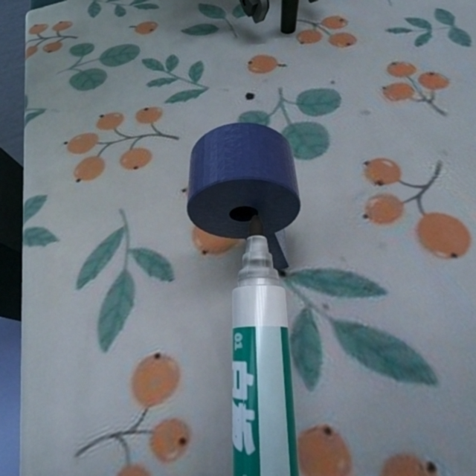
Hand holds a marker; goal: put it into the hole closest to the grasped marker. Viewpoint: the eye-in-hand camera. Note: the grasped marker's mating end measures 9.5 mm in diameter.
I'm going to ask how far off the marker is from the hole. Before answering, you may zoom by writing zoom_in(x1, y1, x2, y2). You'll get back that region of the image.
zoom_in(180, 180, 320, 320)
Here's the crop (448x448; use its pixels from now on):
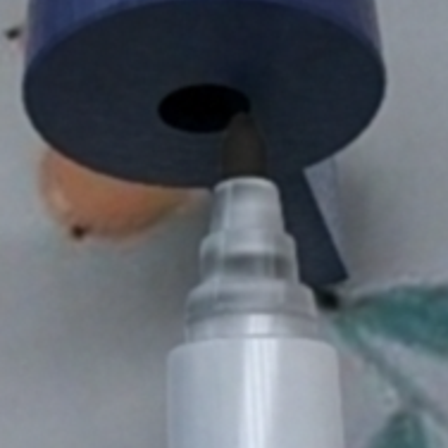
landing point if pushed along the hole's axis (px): [242, 108]
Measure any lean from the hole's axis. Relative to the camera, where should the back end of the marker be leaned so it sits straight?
Toward the camera
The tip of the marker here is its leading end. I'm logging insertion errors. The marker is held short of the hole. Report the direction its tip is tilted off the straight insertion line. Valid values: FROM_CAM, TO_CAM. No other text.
TO_CAM
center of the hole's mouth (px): [204, 109]
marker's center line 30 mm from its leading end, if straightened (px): [260, 394]
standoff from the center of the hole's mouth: 1 mm
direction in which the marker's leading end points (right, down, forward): [-0.01, -0.92, 0.39]
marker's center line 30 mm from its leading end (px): [253, 399]
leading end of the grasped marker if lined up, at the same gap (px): [204, 117]
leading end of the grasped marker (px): [242, 116]
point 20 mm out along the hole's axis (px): [211, 284]
